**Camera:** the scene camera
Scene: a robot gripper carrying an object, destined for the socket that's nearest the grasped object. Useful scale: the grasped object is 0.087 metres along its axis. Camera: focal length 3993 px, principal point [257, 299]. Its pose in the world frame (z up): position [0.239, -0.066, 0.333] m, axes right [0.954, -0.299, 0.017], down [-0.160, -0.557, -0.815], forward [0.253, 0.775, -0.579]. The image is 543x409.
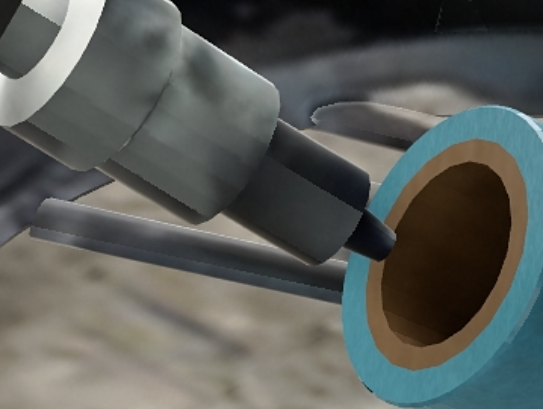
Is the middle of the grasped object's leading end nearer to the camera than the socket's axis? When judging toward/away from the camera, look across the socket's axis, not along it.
no
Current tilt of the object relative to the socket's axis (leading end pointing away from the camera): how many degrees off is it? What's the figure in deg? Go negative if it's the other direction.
-7
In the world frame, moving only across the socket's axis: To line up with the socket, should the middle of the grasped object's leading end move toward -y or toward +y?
-y
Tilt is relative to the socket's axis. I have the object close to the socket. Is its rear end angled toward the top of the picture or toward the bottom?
Top
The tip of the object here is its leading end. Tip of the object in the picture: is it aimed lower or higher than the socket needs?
lower
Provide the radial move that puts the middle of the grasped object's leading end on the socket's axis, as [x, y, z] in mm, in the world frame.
[2.0, -2.7, 2.7]
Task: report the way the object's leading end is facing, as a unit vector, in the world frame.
[0.77, -0.13, -0.62]
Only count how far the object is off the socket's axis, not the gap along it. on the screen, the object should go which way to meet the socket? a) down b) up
b
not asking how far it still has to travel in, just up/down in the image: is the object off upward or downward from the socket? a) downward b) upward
a
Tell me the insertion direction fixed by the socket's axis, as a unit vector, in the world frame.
[0.82, 0.02, -0.57]
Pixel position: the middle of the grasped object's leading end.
[385, 247]
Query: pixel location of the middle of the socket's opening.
[445, 253]
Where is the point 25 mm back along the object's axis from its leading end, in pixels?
[220, 145]
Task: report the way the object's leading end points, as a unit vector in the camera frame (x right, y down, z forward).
[0.77, 0.46, 0.45]
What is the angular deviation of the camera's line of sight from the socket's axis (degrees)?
54°
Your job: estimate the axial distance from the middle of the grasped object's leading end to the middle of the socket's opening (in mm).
6 mm
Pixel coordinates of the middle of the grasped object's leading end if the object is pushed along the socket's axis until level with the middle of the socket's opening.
[420, 262]
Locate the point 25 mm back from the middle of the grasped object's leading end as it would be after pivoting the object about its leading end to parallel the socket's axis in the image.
[221, 174]
